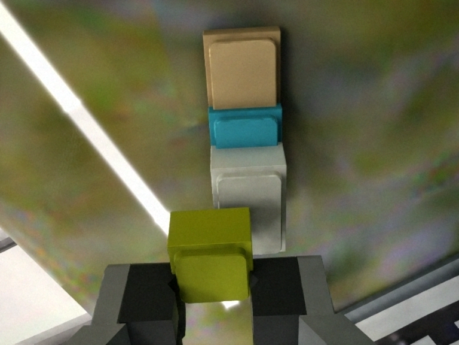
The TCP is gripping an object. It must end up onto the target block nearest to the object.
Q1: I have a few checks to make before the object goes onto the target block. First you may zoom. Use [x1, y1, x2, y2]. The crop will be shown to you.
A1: [50, 65, 330, 345]
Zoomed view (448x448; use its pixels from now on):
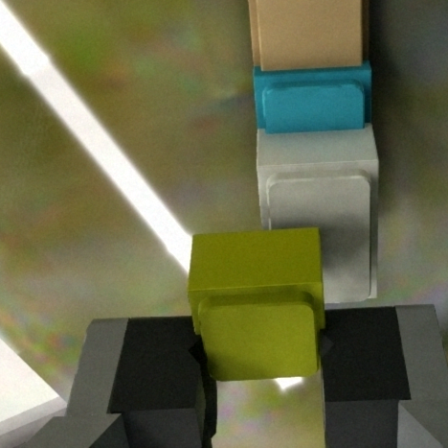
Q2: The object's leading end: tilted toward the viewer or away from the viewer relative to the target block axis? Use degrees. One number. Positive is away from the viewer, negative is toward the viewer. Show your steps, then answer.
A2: Leading end at x=260, y=275
10 mm back along its center line: x=260, y=334
If it were straight, that would be at x=260, y=329
The difference has a component of 5.1 px away from the viewer
At about 6.06 px/mm, that's 5.1 / 6.06 = 0.8 mm
Its back end leans asin(0.8 / 10) = 5° that way, so its leading end points toward the viewer
=> -5
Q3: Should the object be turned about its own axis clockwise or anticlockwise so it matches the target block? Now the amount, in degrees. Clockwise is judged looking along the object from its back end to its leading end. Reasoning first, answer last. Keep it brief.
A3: Across its leading end, its midline runs from x=200, y=278 to x=321, y=271
Matched to the target block, that would run from x=200, y=277 to x=321, y=272
So it's rolled about 1° anticlockwise
=> Clockwise, 1 degree
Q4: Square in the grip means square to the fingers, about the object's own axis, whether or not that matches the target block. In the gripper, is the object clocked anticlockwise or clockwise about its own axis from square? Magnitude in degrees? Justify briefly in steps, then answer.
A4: Across its leading end, its midline runs from x=200, y=278 to x=321, y=271
Square in the fingers, that would run from x=200, y=278 to x=321, y=272
So it's rolled about 1° anticlockwise
=> Anticlockwise, 1 degree
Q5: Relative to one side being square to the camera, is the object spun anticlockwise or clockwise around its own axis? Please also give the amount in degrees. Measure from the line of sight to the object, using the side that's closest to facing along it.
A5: Anticlockwise, 5 degrees
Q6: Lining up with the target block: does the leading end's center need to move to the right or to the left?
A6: Right
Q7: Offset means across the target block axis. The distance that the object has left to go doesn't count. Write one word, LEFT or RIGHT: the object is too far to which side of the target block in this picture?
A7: LEFT
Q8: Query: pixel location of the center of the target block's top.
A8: x=321, y=245
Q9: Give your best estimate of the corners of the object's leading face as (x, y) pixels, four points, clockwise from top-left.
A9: x=192, y=234, x=319, y=226, x=324, y=312, x=207, y=319
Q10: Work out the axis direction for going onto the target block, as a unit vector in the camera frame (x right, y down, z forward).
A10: [-0.02, -0.56, 0.83]
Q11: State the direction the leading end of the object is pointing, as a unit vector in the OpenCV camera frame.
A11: [-0.02, -0.63, 0.78]
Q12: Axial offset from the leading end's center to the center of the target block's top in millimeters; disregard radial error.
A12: 5.5 mm
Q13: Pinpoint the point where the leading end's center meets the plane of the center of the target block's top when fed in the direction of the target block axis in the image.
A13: x=261, y=248
